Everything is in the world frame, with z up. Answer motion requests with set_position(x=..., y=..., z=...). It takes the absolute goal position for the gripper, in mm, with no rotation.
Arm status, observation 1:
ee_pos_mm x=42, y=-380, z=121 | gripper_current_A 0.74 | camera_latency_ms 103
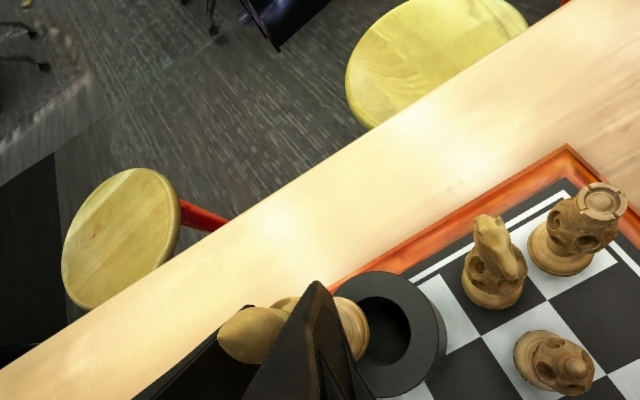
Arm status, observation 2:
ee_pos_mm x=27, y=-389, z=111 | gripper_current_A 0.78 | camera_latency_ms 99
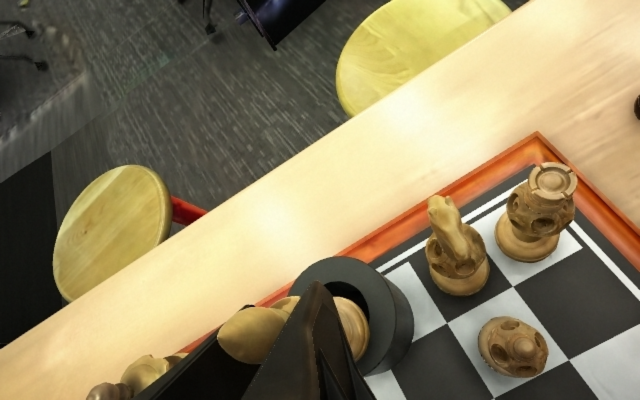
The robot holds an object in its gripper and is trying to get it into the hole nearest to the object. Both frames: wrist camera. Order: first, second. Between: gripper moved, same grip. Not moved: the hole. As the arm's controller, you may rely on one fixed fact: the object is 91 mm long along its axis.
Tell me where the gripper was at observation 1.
x=42, y=-380, z=121
